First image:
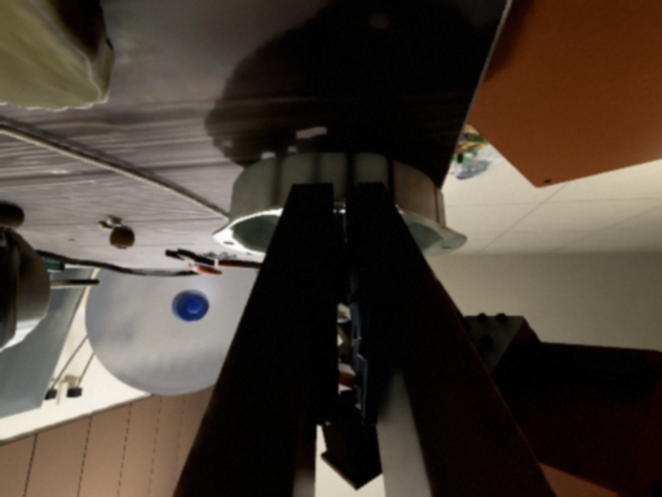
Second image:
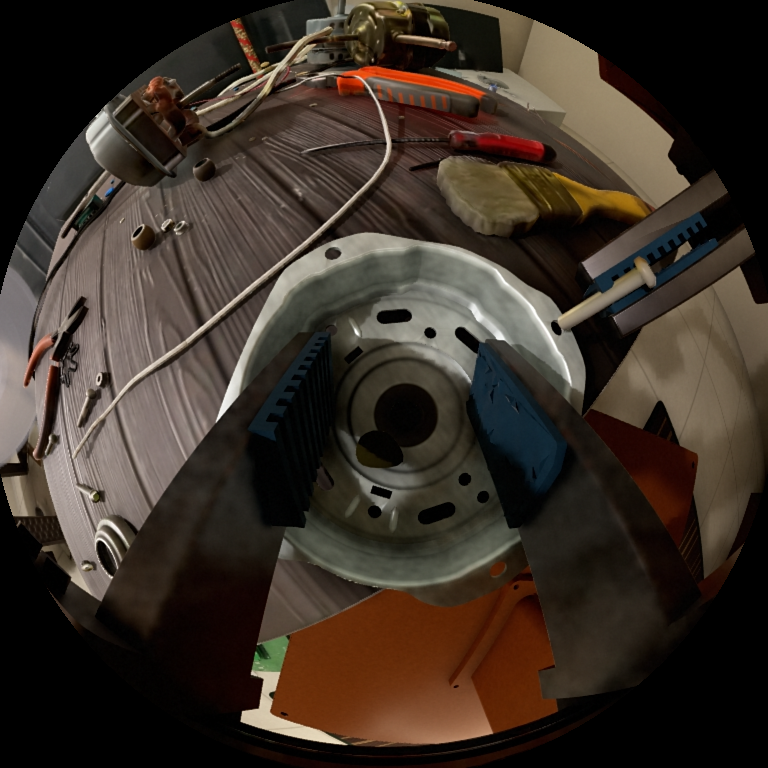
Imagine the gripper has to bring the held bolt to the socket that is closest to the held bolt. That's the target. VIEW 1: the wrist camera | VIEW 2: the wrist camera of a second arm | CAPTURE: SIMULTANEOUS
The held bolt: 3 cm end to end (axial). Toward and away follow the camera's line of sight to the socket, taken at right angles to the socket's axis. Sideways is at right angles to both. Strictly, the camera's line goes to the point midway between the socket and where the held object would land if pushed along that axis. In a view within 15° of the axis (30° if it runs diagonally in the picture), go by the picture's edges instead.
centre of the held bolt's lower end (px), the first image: [337, 214]
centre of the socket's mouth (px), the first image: [337, 207]
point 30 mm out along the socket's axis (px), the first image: [335, 317]
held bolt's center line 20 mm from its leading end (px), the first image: [339, 278]
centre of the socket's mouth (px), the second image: [557, 327]
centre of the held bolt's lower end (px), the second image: [561, 324]
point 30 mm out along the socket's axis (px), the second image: [630, 273]
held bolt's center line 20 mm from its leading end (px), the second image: [618, 289]
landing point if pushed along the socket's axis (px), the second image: [557, 327]
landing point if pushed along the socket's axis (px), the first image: [337, 207]
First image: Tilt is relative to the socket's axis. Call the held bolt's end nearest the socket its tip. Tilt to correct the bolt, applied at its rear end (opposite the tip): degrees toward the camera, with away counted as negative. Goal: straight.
-20°
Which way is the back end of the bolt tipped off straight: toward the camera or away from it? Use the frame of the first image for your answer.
The back end is tipped toward the camera.
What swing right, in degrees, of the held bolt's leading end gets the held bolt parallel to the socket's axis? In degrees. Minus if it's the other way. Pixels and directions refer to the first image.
3
